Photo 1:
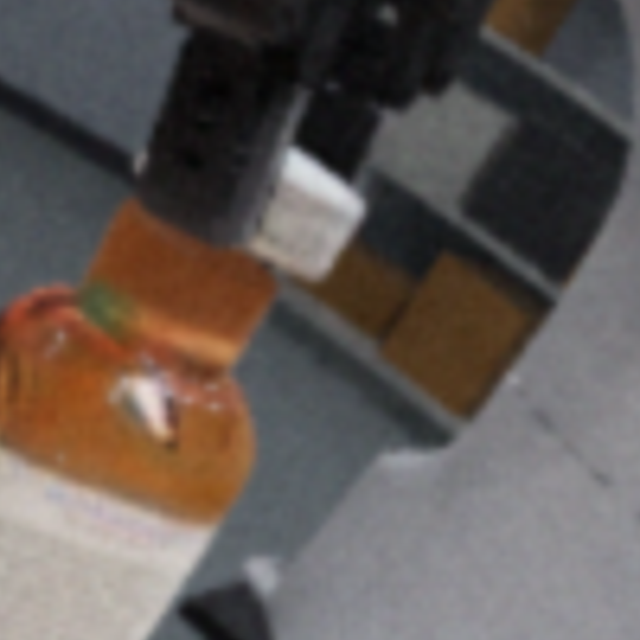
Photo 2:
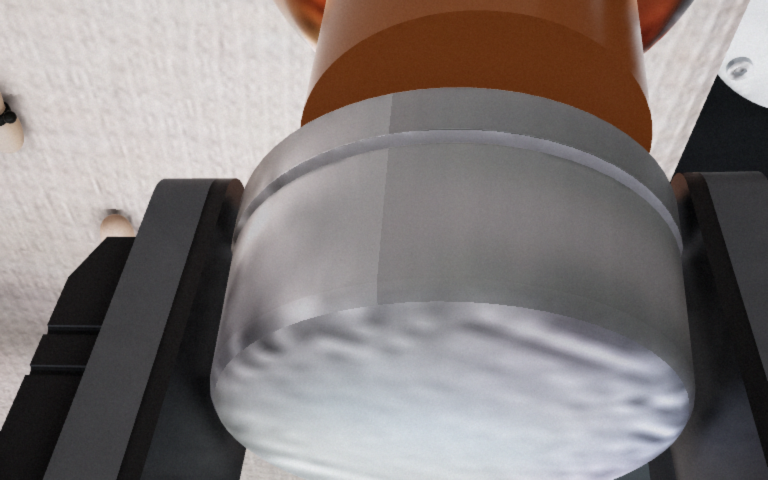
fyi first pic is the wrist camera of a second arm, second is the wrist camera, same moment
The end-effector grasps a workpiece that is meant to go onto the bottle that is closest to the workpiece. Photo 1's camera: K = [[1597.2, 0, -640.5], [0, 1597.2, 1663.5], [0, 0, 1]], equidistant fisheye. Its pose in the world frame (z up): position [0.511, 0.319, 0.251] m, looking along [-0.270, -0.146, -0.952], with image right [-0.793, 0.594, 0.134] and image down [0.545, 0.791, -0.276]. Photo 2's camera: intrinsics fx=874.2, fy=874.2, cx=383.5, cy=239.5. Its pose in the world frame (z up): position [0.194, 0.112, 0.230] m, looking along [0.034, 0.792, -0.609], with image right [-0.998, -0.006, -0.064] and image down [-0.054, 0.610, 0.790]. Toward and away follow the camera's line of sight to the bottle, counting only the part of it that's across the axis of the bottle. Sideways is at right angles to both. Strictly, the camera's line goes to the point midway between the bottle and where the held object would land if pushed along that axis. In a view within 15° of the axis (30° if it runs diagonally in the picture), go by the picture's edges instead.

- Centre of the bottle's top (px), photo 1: [201, 243]
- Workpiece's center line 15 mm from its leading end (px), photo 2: [453, 383]
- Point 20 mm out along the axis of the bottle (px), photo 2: [472, 325]
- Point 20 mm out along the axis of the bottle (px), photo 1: [243, 167]
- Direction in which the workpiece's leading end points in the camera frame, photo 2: [0.05, -0.81, 0.58]
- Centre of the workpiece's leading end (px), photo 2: [453, 240]
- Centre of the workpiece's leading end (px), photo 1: [229, 219]
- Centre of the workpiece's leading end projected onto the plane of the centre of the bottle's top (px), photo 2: [455, 173]

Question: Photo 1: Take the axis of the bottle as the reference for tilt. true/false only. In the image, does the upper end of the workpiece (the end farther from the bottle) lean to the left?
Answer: false

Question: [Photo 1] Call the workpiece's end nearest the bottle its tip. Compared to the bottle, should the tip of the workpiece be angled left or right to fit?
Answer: Right.
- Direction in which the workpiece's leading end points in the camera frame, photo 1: [-0.17, 0.26, 0.95]

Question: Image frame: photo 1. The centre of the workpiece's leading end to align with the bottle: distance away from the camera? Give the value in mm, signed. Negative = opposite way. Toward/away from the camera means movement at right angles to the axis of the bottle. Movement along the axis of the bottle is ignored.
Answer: 2.7
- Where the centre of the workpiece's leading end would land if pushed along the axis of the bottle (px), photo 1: [211, 252]
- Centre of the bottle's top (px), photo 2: [472, 152]

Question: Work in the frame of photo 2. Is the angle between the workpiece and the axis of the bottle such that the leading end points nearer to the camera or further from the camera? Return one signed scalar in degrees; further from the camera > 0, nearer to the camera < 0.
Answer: -2

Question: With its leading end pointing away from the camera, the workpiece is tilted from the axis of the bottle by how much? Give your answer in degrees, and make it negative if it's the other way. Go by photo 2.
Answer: -2
